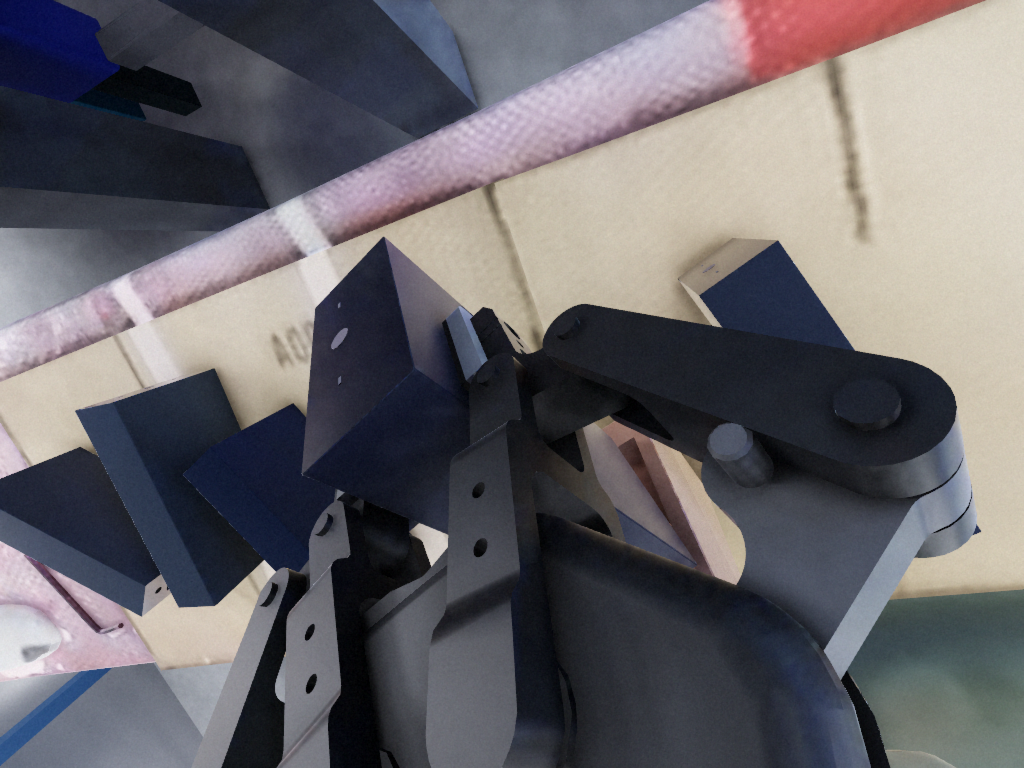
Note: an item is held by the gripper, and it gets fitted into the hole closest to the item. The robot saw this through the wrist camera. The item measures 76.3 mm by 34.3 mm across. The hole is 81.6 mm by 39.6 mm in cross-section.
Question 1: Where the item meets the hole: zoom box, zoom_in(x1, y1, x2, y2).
zoom_in(340, 120, 870, 650)
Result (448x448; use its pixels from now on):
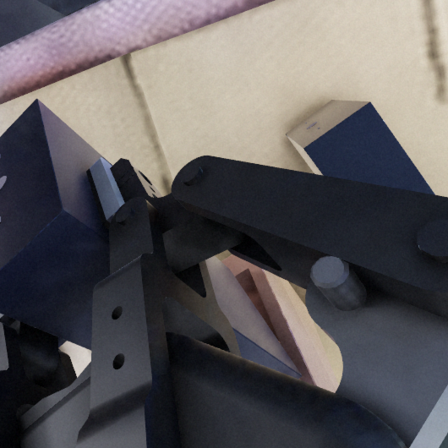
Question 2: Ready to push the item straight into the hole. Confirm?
No. Tilt the item's back end 7.4 degrees further from the camera, pivoting on its leading end. Twist it 9.5 degrees clockwise, as seen from its back end. Move the item 2.3 mm further from the camera. Then push it straight in.
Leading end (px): (236, 333)
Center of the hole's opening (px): (240, 335)
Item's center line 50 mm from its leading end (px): (188, 300)
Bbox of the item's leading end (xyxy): [188, 268, 302, 414]
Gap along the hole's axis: 6.7 mm
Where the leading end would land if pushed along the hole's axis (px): (242, 337)
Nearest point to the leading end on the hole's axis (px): (234, 330)
